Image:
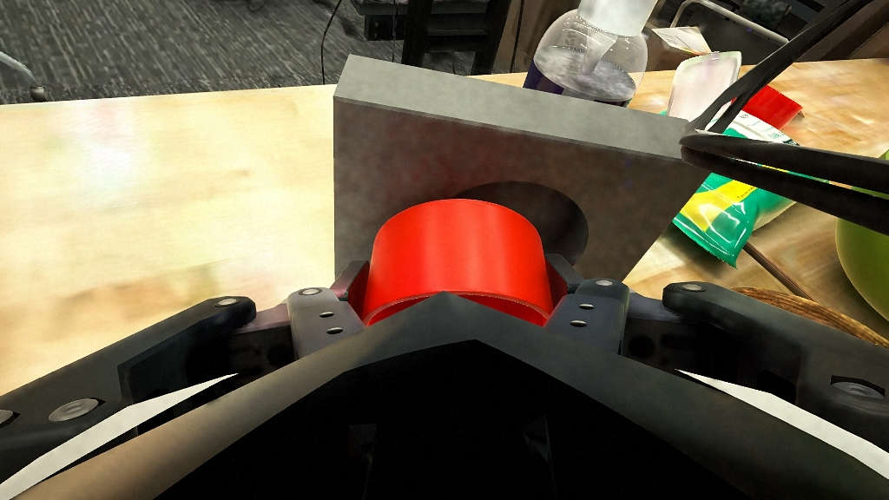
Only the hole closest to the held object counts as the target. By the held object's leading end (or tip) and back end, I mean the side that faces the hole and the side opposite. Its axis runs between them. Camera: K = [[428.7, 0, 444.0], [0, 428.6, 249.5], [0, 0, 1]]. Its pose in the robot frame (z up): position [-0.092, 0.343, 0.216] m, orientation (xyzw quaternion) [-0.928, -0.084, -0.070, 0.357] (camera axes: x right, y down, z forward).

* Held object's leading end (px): (457,248)
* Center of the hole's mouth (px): (504,244)
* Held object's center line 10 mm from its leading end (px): (457,272)
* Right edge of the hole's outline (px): (587,241)
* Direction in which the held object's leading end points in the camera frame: [0.01, -0.84, 0.54]
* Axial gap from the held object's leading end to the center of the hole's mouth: 6.0 mm
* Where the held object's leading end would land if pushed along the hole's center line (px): (457,236)
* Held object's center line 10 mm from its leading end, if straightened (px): (457,269)
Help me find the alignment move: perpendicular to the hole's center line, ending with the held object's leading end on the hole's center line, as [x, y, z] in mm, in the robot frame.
[18.3, 1.5, -0.8]
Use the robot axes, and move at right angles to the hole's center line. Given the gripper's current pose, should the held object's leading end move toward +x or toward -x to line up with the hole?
+x
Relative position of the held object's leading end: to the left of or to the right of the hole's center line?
Left
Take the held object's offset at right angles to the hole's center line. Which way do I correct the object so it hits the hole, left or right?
right
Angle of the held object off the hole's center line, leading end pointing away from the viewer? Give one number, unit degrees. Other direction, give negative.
-9
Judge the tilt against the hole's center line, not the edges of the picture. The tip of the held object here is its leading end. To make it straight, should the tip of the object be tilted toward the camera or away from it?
The tip should be tilted 9° away from the camera.
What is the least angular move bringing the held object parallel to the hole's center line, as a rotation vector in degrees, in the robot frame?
[-9, -1, -3]
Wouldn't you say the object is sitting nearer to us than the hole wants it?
Yes
